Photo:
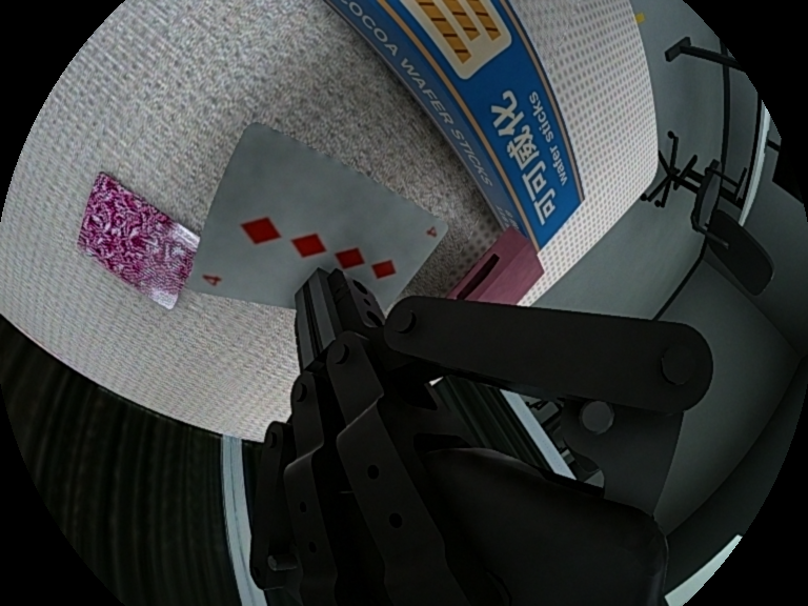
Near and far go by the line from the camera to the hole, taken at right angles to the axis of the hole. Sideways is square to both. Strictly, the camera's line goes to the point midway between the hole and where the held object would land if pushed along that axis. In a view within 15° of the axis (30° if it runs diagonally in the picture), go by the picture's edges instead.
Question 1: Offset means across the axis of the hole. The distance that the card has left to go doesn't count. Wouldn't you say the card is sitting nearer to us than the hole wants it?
No
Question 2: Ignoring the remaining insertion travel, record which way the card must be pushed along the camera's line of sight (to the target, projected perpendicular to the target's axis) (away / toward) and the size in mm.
Toward, 8 mm
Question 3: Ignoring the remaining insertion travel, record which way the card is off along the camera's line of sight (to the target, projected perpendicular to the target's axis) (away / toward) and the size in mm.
Away, 8 mm
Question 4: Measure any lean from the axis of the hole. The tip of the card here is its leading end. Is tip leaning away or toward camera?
toward
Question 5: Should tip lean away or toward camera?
away
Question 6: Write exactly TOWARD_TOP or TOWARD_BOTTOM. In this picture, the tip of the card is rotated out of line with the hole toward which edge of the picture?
TOWARD_TOP
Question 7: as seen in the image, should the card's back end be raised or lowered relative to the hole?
it should be raised.
